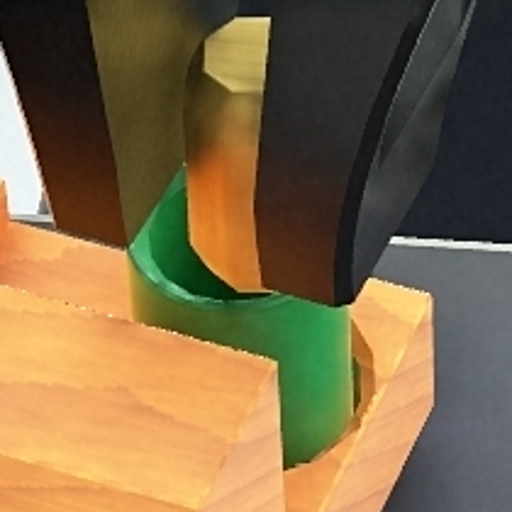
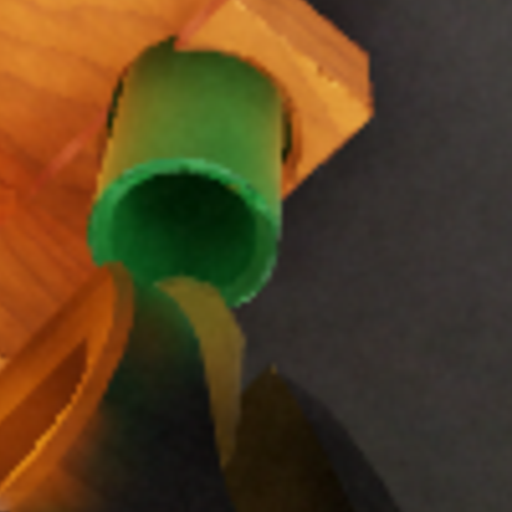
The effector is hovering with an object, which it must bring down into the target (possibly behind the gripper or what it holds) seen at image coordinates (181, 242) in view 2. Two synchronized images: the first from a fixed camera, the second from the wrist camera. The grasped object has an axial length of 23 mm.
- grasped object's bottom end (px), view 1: (261, 255)
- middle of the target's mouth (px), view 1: (235, 227)
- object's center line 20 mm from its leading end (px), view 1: (255, 81)
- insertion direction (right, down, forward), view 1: [0.01, 0.63, 0.77]
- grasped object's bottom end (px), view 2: (182, 310)
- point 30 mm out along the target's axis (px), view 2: (149, 451)
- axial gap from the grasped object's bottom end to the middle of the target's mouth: 2.5 mm
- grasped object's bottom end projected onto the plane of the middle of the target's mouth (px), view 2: (184, 295)
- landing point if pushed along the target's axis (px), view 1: (263, 277)

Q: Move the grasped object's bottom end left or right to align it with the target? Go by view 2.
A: left

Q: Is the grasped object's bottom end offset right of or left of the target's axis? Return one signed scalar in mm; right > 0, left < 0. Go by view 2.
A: +1.0

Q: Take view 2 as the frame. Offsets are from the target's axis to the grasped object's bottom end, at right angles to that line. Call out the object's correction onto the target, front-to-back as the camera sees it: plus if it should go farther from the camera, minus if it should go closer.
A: -6.0 mm

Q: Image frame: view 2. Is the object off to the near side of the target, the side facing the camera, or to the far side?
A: far
